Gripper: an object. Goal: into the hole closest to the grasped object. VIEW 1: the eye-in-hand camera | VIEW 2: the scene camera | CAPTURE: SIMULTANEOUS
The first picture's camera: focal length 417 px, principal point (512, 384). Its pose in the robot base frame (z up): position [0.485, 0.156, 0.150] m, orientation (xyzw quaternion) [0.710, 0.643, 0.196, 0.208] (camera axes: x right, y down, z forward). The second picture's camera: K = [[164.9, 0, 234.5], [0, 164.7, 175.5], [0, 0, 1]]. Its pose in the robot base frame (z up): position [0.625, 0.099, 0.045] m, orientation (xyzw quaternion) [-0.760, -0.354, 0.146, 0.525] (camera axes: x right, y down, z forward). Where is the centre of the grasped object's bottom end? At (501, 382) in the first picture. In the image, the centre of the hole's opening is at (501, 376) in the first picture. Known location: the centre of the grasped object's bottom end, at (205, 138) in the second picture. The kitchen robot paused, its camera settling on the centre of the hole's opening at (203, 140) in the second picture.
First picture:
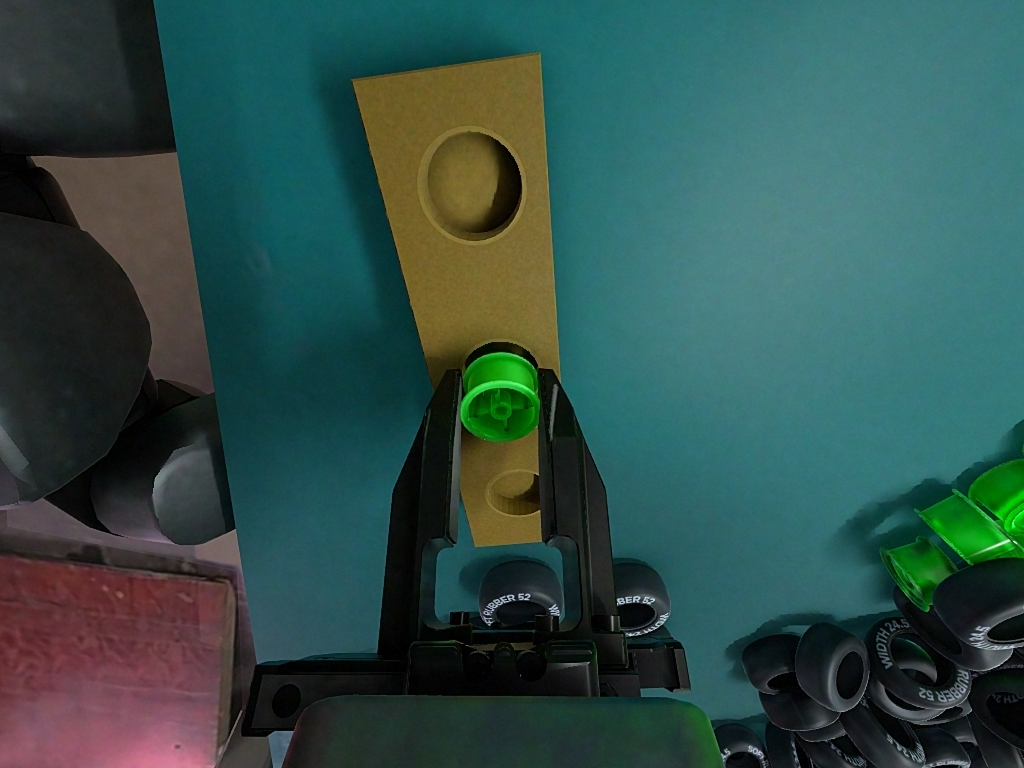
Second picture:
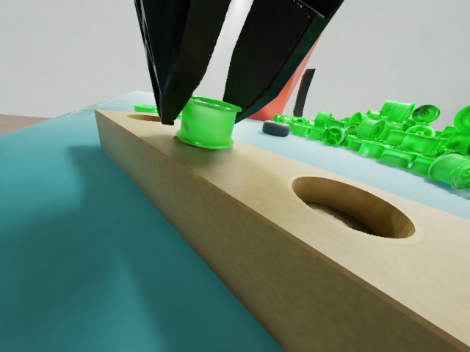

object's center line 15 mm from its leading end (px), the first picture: (501, 411)
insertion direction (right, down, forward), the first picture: [-0.01, -0.55, 0.84]
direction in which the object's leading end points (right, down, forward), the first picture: [-0.02, -0.62, 0.78]
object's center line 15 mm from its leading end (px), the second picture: (210, 103)
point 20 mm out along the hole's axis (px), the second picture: (207, 93)
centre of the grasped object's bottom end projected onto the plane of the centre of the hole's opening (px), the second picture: (205, 141)
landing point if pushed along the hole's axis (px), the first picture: (501, 380)
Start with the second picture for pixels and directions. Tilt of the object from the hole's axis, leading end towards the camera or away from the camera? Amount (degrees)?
away, 4 deg
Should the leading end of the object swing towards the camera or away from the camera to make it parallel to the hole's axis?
towards
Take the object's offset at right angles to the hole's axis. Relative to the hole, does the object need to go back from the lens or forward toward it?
Back from the lens, 1.6 mm.
